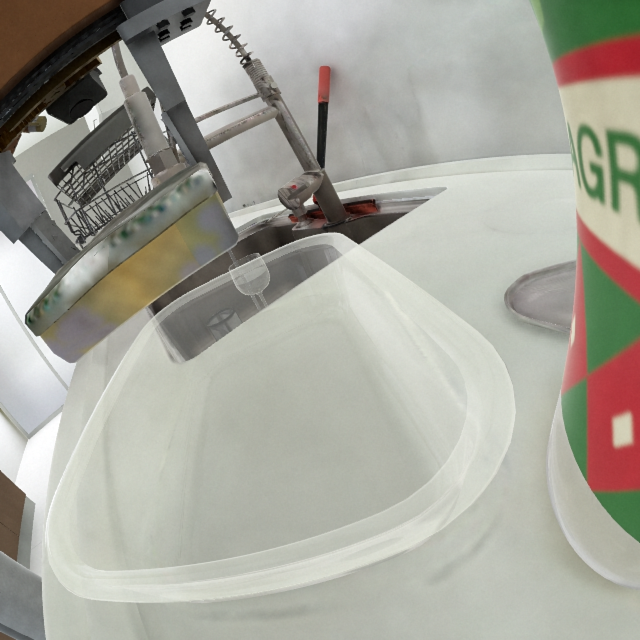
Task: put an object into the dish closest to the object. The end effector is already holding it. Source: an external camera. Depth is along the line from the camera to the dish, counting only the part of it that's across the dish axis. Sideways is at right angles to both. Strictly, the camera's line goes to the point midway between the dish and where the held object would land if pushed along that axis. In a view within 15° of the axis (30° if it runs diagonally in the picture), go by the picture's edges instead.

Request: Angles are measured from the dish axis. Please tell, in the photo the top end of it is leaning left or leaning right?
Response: left

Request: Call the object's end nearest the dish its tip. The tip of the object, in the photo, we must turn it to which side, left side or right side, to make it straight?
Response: left

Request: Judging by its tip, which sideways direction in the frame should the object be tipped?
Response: Left

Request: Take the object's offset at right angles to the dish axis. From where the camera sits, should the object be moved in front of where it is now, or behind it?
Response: in front

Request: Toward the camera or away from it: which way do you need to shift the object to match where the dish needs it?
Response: Toward

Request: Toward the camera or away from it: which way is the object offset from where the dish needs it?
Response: Away

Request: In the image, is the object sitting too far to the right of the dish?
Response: No

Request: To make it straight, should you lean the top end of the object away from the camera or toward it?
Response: away

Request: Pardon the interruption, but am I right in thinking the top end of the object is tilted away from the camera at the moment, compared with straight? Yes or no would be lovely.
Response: No
